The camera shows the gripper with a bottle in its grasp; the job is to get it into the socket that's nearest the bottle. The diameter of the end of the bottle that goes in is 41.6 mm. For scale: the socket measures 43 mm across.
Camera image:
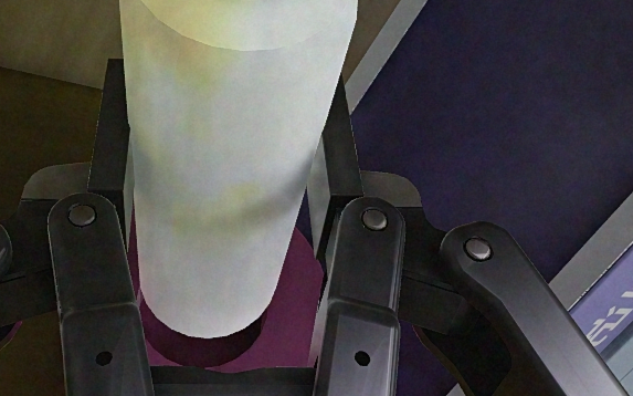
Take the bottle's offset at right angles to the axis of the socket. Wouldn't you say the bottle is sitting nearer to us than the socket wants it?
No
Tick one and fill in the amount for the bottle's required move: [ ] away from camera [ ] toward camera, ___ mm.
Toward camera, 1 mm
